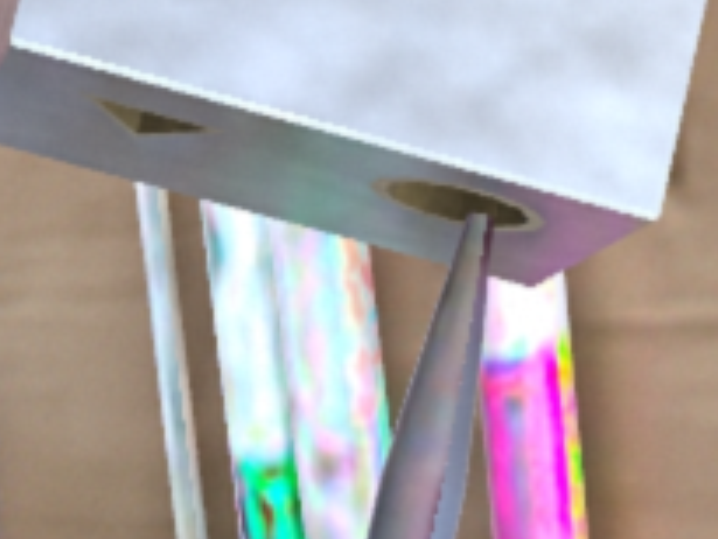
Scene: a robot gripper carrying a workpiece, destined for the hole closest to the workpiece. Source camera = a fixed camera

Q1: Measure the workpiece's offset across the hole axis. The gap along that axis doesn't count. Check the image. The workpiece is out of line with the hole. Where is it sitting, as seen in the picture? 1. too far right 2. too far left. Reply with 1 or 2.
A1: 1
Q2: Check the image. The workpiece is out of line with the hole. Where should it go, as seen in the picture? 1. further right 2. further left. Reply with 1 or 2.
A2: 2
